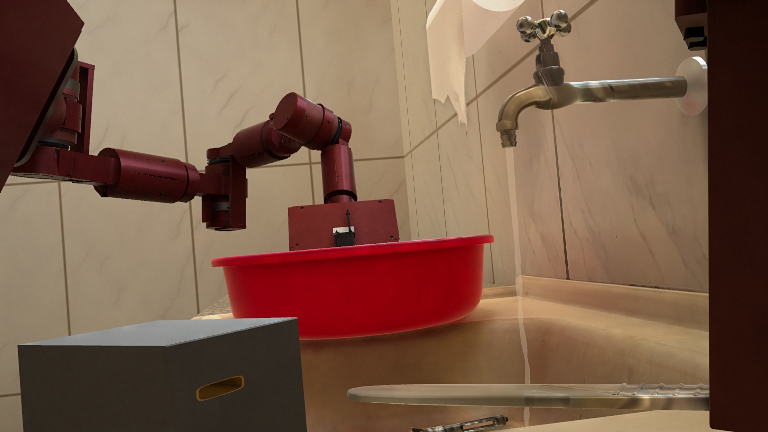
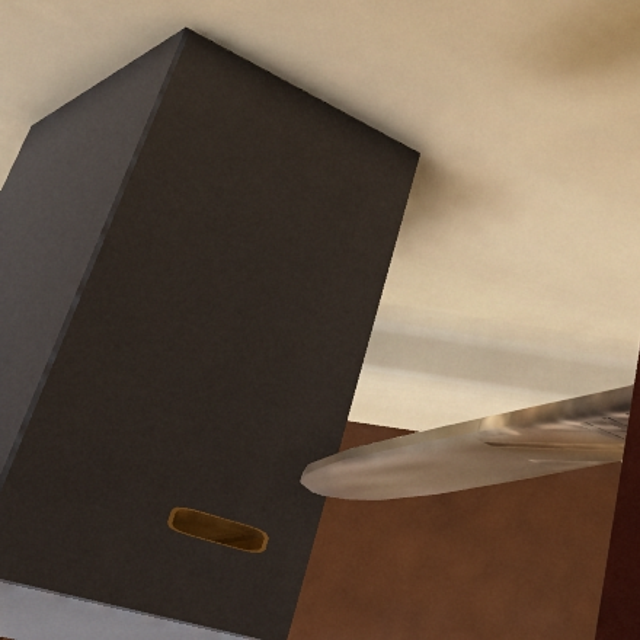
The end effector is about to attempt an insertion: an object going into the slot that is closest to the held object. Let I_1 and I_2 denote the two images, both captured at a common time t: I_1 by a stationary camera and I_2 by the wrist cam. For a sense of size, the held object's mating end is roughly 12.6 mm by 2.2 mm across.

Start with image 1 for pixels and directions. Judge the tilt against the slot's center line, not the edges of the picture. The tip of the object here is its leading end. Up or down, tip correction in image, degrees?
Up 2°
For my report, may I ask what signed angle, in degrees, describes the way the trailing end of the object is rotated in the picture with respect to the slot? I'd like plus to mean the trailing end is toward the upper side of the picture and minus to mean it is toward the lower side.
+2°
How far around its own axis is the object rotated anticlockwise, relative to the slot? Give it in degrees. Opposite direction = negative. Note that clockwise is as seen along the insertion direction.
-1
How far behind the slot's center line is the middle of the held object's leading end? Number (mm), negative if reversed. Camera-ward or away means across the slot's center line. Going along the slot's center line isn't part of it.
+5.5
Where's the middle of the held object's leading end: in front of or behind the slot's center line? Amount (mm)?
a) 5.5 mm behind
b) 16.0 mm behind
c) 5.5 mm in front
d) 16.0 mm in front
a
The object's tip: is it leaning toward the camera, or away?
toward
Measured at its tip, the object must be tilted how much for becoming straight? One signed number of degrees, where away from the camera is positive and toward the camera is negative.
+3°
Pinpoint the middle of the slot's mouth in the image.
(221, 387)
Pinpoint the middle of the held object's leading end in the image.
(349, 392)
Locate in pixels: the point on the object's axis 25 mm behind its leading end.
(458, 394)
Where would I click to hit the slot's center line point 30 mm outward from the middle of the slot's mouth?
(326, 393)
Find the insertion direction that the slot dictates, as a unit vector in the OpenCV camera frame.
[-0.84, 0.09, 0.54]
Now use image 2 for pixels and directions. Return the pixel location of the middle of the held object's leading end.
(318, 487)
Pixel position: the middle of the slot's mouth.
(219, 530)
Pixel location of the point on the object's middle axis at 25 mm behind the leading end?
(436, 463)
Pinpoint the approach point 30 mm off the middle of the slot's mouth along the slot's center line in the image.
(345, 510)
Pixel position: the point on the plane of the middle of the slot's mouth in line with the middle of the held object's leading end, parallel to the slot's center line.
(186, 512)
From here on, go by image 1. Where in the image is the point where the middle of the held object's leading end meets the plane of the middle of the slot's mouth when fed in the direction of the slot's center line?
(238, 387)
